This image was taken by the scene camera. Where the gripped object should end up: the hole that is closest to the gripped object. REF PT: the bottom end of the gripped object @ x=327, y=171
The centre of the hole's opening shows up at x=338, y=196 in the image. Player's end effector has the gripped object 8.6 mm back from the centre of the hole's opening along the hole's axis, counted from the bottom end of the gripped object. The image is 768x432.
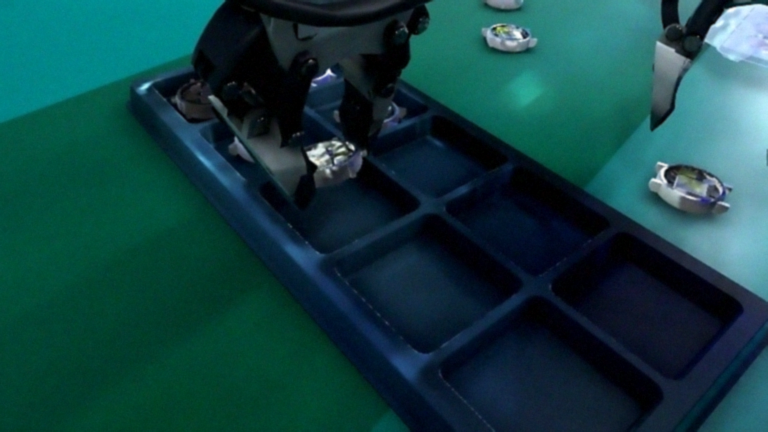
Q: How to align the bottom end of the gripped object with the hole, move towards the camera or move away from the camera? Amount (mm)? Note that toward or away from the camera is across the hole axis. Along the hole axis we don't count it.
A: 9 mm towards
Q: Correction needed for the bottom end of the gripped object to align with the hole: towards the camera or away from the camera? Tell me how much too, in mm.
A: 9 mm towards
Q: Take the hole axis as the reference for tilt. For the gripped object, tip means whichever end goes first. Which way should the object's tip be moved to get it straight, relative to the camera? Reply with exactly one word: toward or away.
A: away
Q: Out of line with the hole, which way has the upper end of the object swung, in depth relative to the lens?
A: Away from the lens
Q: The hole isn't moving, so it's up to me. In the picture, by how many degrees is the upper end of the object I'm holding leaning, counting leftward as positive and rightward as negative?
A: 12.9°
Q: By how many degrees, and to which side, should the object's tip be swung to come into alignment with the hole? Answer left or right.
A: 12.9 degrees, left
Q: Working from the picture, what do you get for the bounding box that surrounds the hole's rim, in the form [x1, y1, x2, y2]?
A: [253, 147, 425, 257]
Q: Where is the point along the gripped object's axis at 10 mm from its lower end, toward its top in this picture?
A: x=323, y=154
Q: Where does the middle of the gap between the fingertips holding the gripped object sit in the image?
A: x=316, y=164
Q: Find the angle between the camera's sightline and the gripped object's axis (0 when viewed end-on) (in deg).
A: 65.7
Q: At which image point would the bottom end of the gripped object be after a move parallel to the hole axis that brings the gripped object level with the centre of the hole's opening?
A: x=327, y=185
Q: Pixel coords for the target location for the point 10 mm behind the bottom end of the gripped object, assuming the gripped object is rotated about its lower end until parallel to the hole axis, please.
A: x=327, y=155
